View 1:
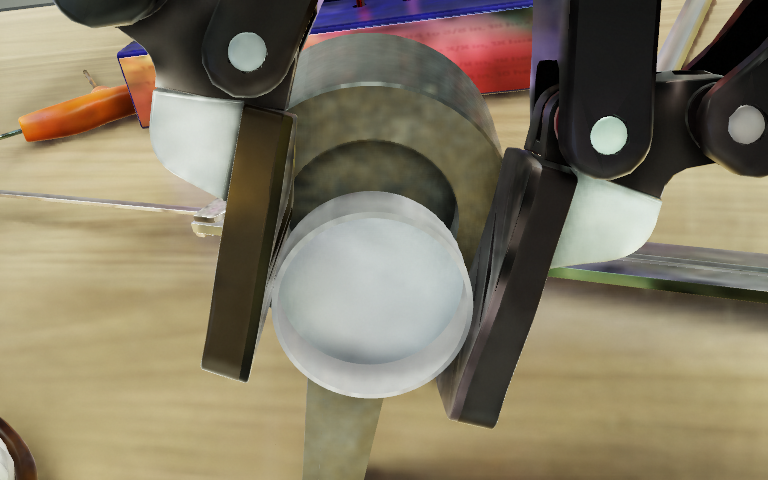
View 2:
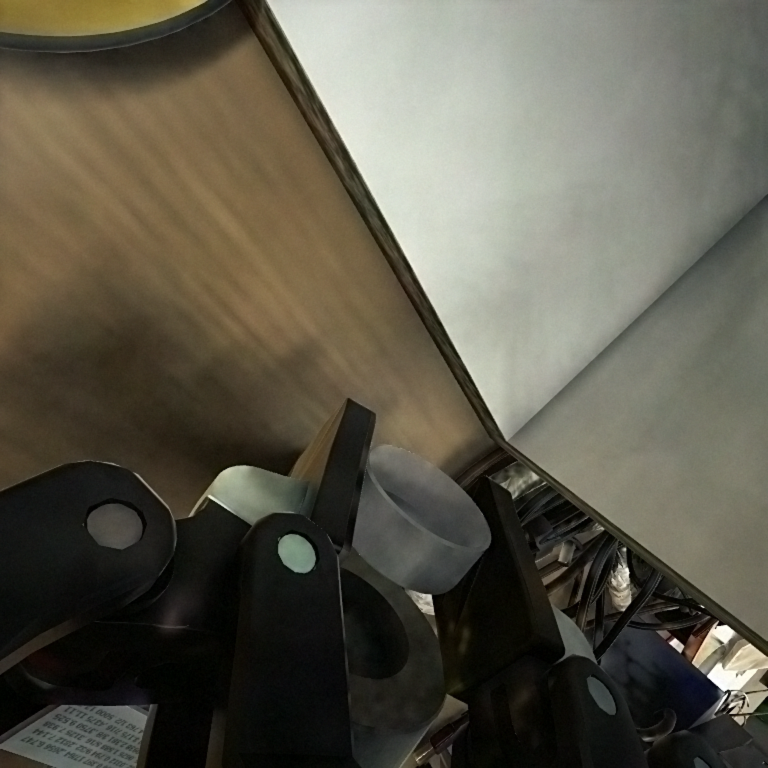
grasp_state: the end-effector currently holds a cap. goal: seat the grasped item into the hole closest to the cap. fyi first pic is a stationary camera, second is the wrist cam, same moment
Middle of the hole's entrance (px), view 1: x=370, y=222
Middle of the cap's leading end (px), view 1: x=370, y=278
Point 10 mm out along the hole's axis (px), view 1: x=371, y=250
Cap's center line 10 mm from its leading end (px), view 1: x=372, y=304
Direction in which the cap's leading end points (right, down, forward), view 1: [-0.04, -0.33, 0.94]
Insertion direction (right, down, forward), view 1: [-0.02, -0.45, 0.89]
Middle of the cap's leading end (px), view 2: x=395, y=536
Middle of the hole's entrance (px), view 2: x=346, y=612
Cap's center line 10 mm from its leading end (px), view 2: x=424, y=498
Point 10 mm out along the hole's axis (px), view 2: x=372, y=572
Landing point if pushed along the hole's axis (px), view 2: x=346, y=612
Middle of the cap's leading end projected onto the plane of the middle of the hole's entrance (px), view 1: x=369, y=223
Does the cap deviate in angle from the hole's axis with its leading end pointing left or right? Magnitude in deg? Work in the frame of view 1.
Left, 1 deg
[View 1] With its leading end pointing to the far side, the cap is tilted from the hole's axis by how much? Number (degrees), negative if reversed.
7
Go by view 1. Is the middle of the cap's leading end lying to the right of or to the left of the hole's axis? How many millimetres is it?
0 mm
